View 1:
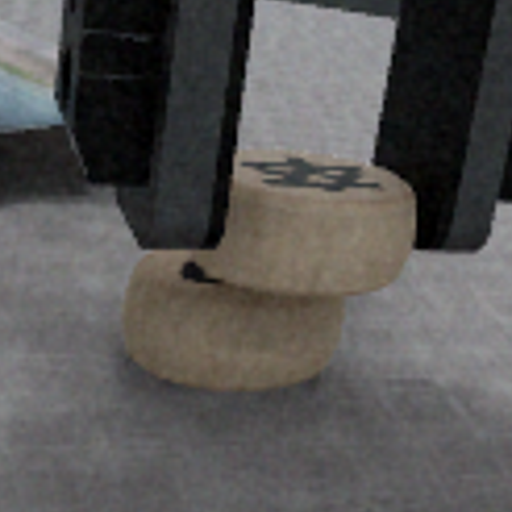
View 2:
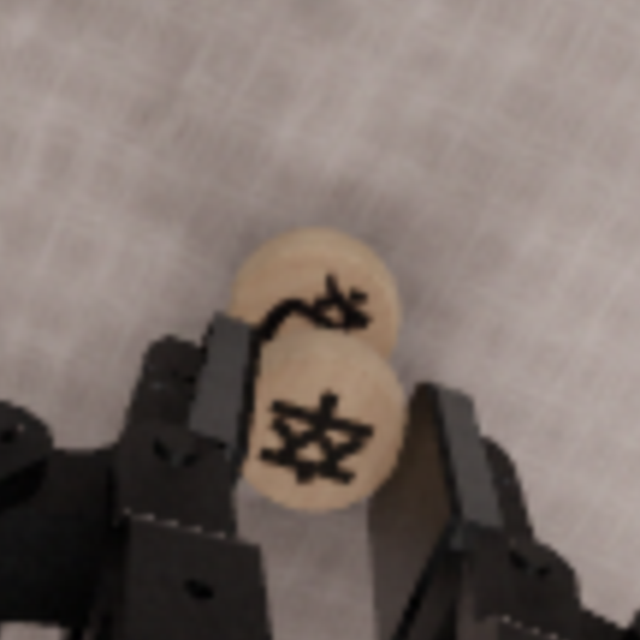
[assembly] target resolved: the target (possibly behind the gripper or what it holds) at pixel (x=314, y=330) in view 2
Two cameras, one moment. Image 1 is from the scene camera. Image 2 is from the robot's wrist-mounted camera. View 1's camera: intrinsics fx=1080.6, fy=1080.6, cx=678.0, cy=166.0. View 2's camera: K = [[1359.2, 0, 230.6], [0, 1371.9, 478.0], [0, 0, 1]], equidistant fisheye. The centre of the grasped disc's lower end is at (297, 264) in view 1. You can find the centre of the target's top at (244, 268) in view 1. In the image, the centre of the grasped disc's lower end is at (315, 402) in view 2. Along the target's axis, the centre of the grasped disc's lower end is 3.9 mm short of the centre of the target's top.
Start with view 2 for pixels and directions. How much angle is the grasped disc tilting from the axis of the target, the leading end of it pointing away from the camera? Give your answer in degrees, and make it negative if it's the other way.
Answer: 1
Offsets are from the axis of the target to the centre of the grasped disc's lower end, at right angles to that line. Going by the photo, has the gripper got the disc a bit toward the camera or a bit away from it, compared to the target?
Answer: A bit away from the camera, 9.2 mm.
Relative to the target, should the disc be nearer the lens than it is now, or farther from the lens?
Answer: Nearer
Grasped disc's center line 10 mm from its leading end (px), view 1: (310, 180)
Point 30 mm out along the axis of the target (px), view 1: (283, 21)
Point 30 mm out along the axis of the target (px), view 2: (316, 431)
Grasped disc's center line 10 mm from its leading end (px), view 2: (315, 435)
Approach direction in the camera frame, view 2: [0.05, -0.49, 0.87]
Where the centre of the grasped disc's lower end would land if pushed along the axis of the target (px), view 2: (315, 390)
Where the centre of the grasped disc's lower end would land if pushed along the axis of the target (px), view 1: (292, 295)
